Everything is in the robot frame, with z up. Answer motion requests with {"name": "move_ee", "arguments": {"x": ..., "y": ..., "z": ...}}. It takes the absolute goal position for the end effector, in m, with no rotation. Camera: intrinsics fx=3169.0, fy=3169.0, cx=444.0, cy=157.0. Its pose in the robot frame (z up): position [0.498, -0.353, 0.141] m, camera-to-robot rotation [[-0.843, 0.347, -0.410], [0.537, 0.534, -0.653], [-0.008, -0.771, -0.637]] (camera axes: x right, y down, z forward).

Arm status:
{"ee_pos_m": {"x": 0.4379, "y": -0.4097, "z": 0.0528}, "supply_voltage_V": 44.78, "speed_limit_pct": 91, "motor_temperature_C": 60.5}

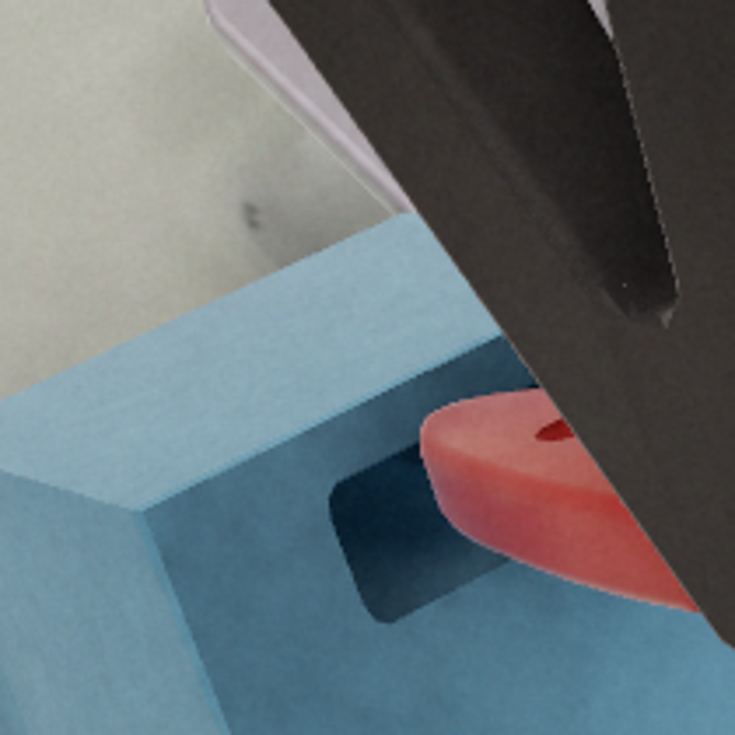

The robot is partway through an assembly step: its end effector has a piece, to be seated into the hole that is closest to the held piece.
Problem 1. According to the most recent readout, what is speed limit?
91%
